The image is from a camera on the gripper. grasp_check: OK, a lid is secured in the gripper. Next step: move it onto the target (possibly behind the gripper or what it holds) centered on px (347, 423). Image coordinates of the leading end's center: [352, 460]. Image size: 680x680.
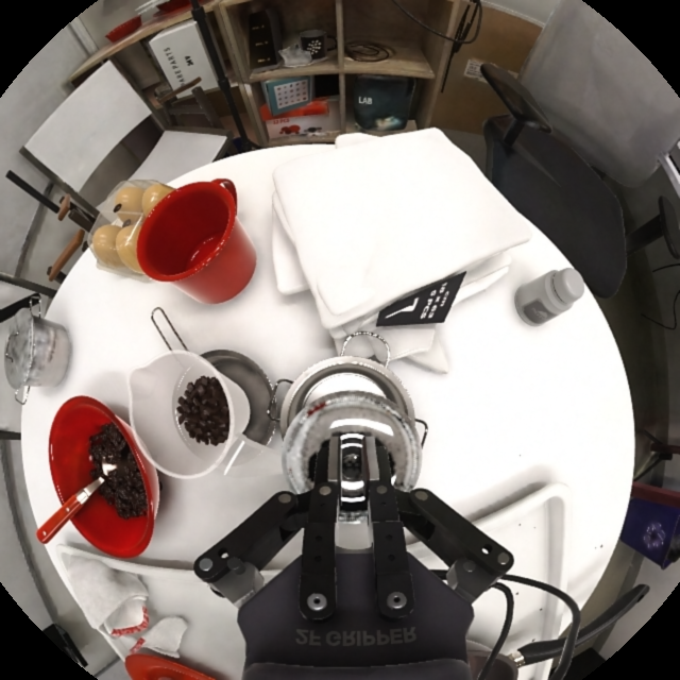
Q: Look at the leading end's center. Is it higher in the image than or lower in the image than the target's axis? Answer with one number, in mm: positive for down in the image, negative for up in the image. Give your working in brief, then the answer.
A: Leading end at [352, 460], target at [347, 423]
Gap along the axis ≈ 15.0 mm
Pushed straight on, it lands at [351, 455]
Its miss has a component of 31.7 px down in the image
Scale that way ≈ 1.37 px/mm
Offset = 31.7 / 1.37 = 23.1 mm
So: 23.1

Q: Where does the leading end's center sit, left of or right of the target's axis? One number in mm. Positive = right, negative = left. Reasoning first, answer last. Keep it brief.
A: Leading end at [352, 460], target at [347, 423]
Gap along the axis ≈ 15.0 mm
Pushed straight on, it lands at [351, 455]
Its miss has a component of 4.0 px right
Scale that way ≈ 1.42 px/mm
Offset = 4.0 / 1.42 = 2.8 mm
So: 2.8

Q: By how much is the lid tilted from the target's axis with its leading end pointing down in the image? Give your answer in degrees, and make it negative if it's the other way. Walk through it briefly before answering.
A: Leading end at [352, 460]
10 mm back along its center line: [352, 464]
If it were straight, that would be at [352, 464]
The difference has a component of 0.1 px up in the image
At about 1.51 px/mm, that's 0.1 / 1.51 = 0.1 mm
Its back end leans asin(0.1 / 10) = 1° that way, so its leading end points down in the image
So: 1
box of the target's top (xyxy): [279, 356, 415, 488]
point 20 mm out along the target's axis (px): [347, 427]
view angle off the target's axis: 7 degrees
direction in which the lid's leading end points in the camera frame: [0.02, 0.18, 0.98]
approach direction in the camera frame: [0.02, 0.18, 0.98]
